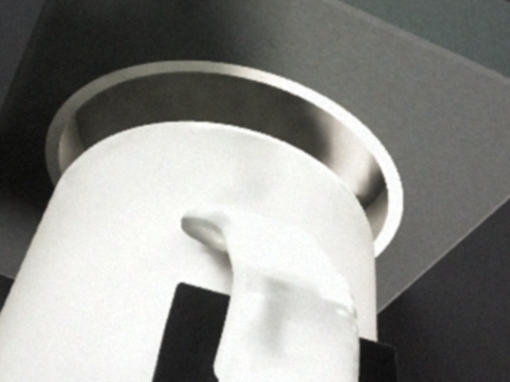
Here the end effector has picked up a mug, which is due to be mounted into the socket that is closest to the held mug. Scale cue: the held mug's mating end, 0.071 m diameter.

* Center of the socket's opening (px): (221, 189)
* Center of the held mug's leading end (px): (213, 232)
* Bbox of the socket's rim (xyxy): [58, 71, 388, 283]
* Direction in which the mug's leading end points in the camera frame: [0.13, -0.68, 0.72]
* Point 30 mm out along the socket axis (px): (194, 306)
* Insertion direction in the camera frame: [0.16, -0.73, 0.66]
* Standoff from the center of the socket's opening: 9 mm
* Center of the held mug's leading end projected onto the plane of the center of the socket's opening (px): (220, 199)
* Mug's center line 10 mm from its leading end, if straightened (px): (204, 270)
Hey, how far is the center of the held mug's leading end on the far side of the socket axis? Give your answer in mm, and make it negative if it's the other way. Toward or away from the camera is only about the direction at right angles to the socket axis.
3
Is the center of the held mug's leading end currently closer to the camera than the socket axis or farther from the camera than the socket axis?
Farther
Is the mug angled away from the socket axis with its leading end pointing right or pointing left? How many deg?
1.2° left
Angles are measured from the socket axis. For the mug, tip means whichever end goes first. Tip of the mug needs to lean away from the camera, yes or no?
No
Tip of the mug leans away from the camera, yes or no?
Yes
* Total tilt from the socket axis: 4.5°
